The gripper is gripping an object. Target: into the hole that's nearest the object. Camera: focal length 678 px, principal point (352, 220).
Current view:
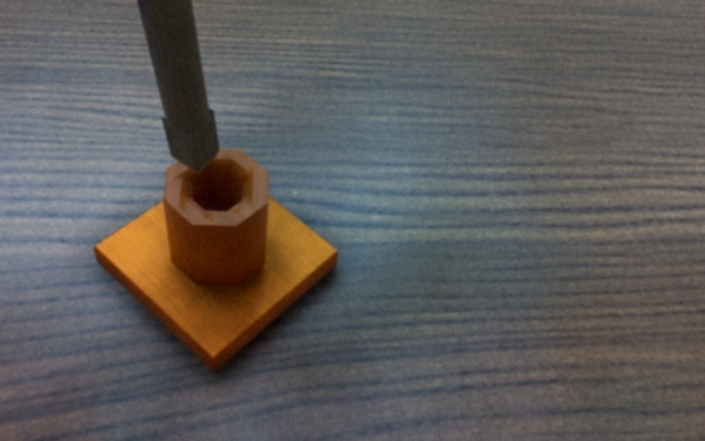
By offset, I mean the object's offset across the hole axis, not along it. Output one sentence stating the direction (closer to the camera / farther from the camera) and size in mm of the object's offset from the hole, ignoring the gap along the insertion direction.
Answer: The object is 5.6 mm closer to the camera.
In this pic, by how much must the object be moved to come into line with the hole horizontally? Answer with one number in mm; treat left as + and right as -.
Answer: -4.5 mm
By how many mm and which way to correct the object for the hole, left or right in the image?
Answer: 4.5 mm right
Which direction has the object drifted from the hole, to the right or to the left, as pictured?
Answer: It has drifted to the left.
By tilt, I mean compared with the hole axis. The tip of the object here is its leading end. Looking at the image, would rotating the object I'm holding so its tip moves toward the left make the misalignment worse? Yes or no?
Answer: No
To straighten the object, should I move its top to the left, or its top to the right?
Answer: Top to the right
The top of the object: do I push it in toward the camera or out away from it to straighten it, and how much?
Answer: Out away from the camera, 4 degrees
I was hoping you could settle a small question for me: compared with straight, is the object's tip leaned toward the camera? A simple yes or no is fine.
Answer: No
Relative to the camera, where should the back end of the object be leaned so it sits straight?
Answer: Away from the camera
